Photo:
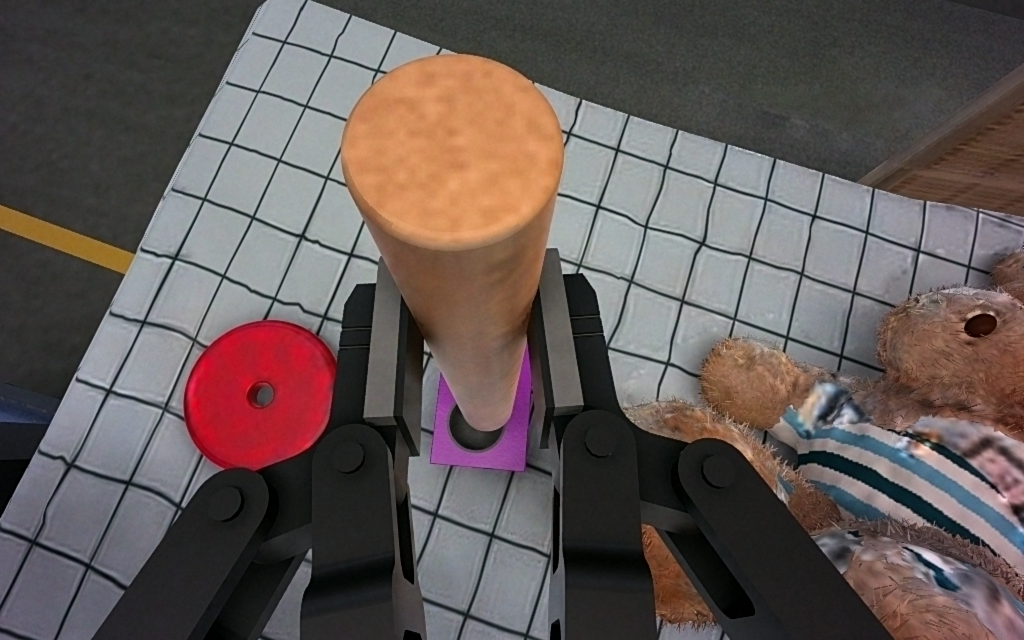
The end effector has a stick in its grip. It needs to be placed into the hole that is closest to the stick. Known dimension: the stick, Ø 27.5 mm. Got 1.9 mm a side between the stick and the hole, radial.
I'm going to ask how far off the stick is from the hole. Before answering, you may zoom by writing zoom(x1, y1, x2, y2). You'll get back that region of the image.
zoom(410, 330, 550, 470)
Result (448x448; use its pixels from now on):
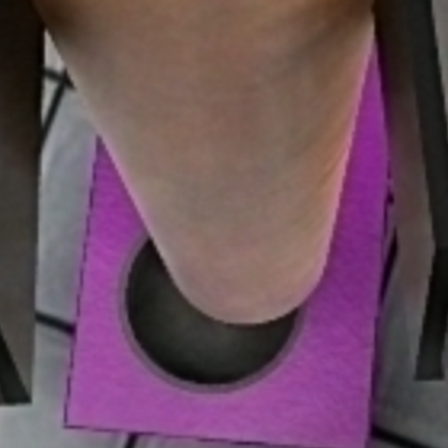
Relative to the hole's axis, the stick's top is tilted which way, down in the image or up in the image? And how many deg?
Up, 3°
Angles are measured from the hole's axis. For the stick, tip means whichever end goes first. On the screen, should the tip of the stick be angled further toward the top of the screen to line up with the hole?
Yes
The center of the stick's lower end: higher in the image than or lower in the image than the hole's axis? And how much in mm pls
Higher, 7.9 mm
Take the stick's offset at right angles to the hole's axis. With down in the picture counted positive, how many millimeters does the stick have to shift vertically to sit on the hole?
7.9 mm
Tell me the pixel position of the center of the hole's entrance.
(212, 296)
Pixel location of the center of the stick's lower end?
(246, 242)
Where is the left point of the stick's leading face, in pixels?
(165, 242)
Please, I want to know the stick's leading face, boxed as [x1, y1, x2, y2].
[165, 161, 328, 324]
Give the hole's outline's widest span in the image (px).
177 px
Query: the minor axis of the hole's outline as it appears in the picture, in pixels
172 px
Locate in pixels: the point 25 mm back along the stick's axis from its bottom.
(244, 220)
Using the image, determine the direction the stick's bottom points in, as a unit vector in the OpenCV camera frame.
[-0.03, 0.29, 0.96]
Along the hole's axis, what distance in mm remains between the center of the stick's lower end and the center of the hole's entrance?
Unclear when looking along the axis: probably 0 to 33 mm. A look from the side would help.
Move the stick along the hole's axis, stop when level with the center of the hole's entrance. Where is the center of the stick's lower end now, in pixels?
(248, 251)
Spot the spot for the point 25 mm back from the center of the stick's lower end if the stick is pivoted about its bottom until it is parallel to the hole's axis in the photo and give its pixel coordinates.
(244, 230)
